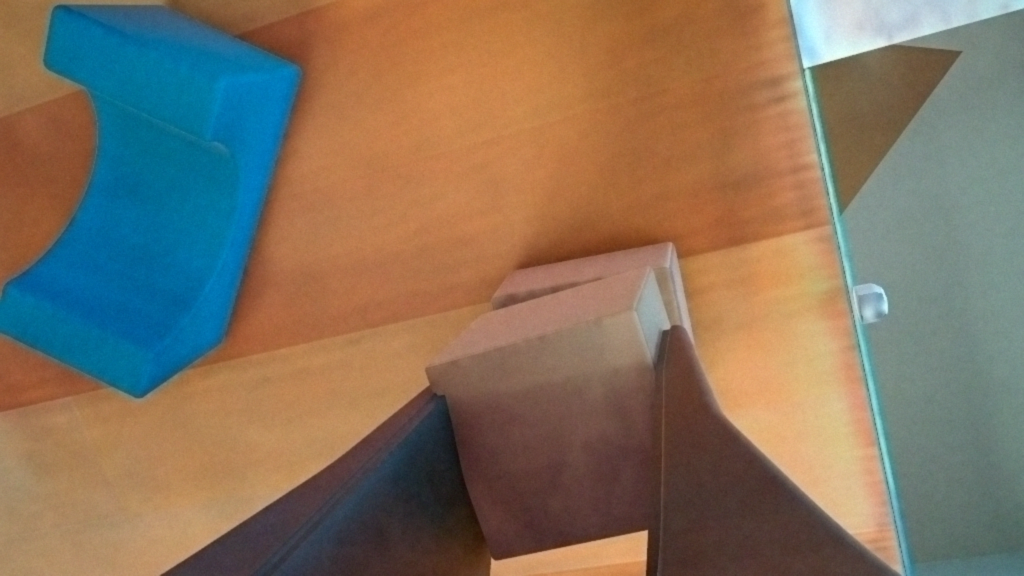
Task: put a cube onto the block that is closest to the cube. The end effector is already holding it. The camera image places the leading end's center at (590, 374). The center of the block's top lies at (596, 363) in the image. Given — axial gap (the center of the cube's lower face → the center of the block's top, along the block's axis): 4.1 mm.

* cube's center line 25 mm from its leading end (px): (565, 430)
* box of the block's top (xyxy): [487, 264, 705, 452]
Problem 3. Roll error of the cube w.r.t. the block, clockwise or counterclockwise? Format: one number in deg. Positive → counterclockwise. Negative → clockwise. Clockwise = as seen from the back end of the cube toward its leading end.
6
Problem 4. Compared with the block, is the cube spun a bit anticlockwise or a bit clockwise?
anticlockwise
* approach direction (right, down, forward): [0.21, -0.31, 0.93]
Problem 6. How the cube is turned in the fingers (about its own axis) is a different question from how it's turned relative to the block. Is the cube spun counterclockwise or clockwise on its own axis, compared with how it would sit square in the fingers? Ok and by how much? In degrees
counterclockwise, 6°
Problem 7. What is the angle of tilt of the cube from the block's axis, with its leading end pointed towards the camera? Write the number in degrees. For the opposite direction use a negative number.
-5
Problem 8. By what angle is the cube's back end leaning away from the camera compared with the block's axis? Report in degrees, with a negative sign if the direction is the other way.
-5
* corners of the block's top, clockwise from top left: (487, 296), (671, 264), (705, 430), (528, 452)
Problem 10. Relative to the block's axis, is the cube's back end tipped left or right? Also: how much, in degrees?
left, 2°
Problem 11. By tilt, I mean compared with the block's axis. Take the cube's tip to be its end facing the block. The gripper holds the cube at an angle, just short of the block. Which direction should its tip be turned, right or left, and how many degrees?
Left, 2 degrees
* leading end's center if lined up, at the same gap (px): (593, 373)
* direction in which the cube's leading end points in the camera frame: [0.22, -0.21, 0.95]
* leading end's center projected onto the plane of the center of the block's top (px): (593, 364)
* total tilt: 6°
